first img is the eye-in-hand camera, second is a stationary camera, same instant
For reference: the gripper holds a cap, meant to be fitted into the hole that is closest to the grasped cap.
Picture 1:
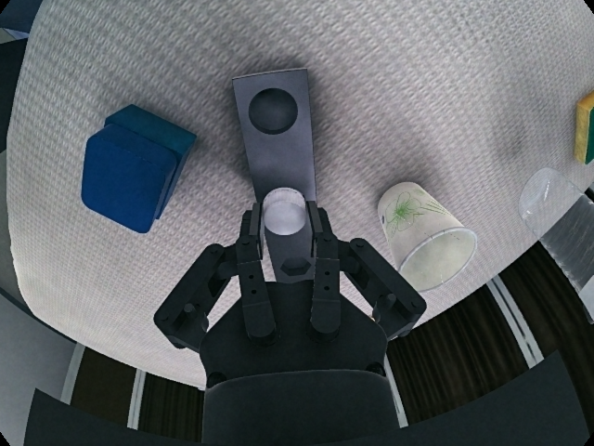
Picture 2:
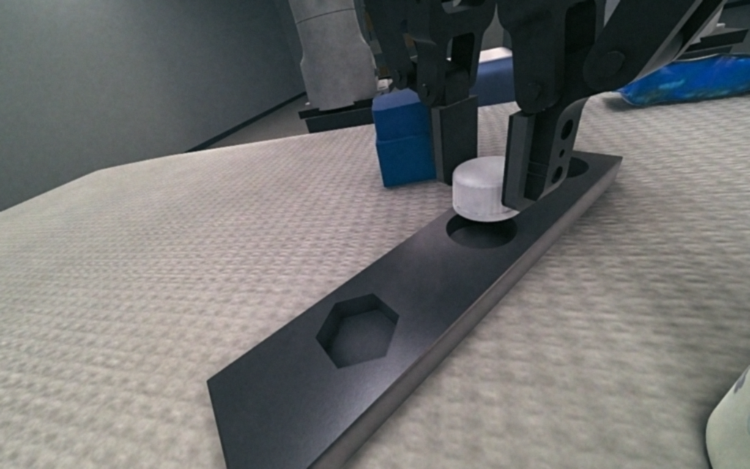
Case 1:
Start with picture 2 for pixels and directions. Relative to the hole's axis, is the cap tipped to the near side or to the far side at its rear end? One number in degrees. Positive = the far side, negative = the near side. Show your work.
If it were straight, the cap would be seen about 58° from end-on
It's seen about 59° from end-on
Its rear end leans 59 - 58 = 1° to the far side, so its leading end points to the near side
Final answer: +1

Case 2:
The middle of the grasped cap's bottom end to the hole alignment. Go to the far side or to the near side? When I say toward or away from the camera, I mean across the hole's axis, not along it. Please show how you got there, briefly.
Picture 2: leading end at (487, 203), hole at (480, 227)
Picture 1: leading end at (284, 205), hole at (286, 205)
Let g be the gap along the axis, d the offset away from picture 2's camera, and s the offset to the right in picture 2
s ≈ 2.6 mm
In picture 2 it looks 11.8 mm out along the axis: 0.8 g + 0.59 d - 0.01 s = 11.8
In picture 1 it looks -0.3 mm out along the axis: 0.58 g - 0.67 d - 0.47 s = -0.3
Solving: g = 9.6 mm, d = 7.0 mm
Final answer: near side
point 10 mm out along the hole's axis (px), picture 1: (287, 212)
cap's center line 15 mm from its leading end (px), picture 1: (284, 217)
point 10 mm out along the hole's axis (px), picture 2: (480, 210)
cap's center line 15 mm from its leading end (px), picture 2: (488, 175)
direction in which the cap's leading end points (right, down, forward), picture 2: [0.21, 0.79, 0.57]
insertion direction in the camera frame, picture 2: [0.20, 0.79, 0.58]
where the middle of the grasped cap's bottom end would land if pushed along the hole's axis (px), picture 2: (486, 219)
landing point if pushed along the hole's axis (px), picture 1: (283, 198)

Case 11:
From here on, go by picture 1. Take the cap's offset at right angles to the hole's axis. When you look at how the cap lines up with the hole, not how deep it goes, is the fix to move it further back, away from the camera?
Yes

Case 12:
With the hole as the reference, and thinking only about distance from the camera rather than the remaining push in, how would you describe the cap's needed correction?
Further from the camera
